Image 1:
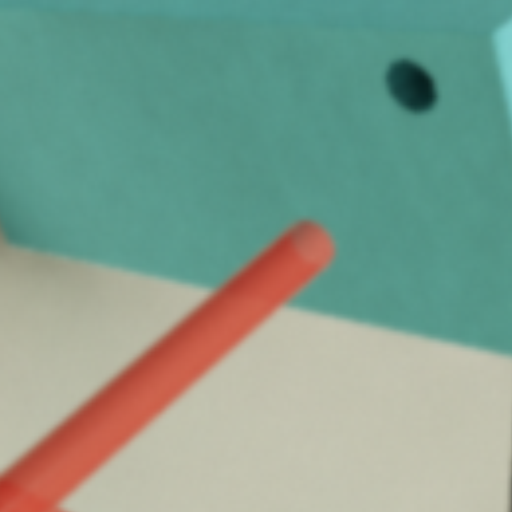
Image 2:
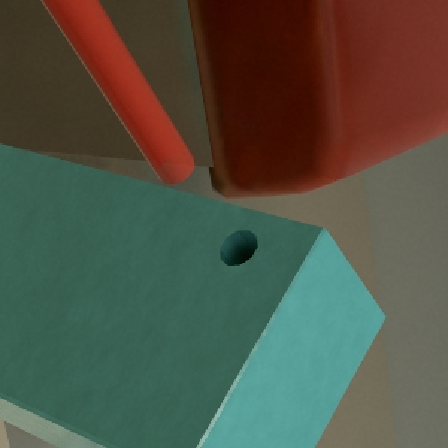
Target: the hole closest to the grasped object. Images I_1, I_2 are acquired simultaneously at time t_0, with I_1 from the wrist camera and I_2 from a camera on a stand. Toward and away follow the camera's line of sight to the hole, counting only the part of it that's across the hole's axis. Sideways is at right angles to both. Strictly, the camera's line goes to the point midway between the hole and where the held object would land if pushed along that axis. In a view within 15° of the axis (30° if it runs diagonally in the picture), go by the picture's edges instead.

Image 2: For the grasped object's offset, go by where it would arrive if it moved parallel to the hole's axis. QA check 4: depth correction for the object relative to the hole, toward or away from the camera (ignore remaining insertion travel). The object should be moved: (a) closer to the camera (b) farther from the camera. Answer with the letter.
b
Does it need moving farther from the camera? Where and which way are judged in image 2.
Yes.
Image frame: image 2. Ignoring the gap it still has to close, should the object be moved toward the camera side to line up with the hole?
No
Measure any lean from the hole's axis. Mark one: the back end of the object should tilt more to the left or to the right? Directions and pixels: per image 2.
left
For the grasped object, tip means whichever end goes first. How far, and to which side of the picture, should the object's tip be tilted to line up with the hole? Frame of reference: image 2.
4.9° to the right
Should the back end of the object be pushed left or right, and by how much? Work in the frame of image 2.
Left, 4.9°
